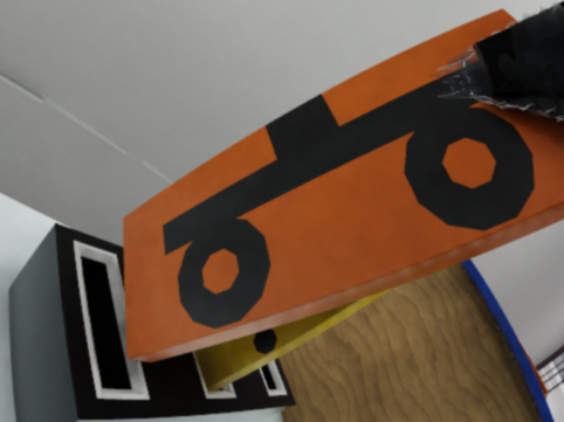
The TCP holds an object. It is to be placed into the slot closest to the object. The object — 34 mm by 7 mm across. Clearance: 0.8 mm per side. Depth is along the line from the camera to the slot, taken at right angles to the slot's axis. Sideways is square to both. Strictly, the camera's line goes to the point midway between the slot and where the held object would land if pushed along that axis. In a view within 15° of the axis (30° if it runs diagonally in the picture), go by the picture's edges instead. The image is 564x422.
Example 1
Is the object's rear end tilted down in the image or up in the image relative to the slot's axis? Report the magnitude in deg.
10 degrees down
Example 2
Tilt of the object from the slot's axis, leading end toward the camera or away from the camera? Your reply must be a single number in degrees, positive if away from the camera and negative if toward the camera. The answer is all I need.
9
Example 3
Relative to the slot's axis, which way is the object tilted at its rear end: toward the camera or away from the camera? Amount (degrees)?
9 degrees toward
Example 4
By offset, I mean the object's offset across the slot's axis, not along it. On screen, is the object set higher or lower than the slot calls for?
higher
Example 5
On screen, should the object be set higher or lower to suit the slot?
lower
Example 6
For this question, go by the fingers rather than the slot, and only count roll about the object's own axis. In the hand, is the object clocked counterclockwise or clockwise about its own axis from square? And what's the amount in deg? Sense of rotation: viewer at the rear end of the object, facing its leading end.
1 degree clockwise
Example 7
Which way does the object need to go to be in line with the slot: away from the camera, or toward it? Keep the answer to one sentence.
It needs to go toward the camera.
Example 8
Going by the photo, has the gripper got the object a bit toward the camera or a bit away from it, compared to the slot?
A bit away from the camera, 2.5 mm.
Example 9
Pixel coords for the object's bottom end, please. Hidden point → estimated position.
(135, 286)
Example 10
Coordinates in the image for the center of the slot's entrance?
(107, 314)
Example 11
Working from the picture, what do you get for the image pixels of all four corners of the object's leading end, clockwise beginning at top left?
(121, 217), (143, 226), (151, 362), (126, 359)
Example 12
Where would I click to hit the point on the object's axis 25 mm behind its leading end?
(226, 241)
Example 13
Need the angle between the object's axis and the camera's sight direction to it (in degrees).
46
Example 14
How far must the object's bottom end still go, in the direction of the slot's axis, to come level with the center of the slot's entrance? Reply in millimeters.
9.6 mm
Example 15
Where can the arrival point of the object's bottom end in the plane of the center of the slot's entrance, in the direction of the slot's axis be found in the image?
(110, 307)
